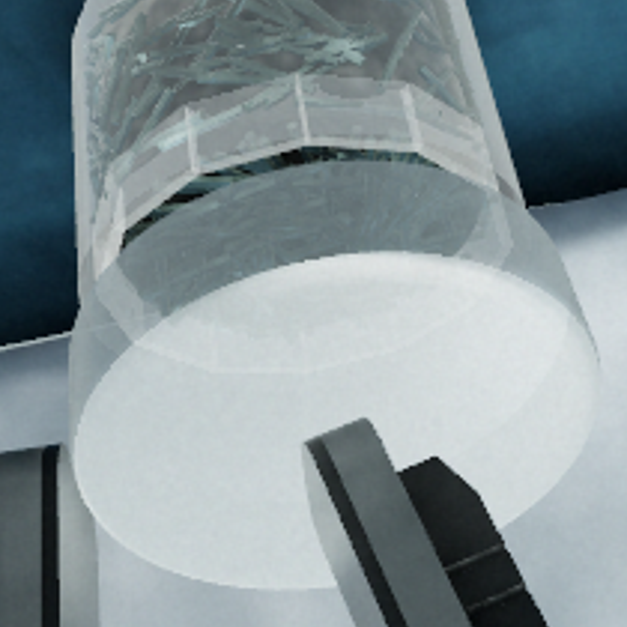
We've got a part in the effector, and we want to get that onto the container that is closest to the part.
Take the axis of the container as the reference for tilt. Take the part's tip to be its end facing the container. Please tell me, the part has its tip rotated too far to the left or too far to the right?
Too far to the left.
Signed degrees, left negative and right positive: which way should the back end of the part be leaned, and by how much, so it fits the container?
-2°
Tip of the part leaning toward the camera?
No
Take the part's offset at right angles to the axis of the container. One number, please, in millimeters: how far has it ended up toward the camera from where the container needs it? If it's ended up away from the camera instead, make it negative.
+1.8 mm
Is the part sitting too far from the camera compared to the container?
No
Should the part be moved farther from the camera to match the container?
Yes
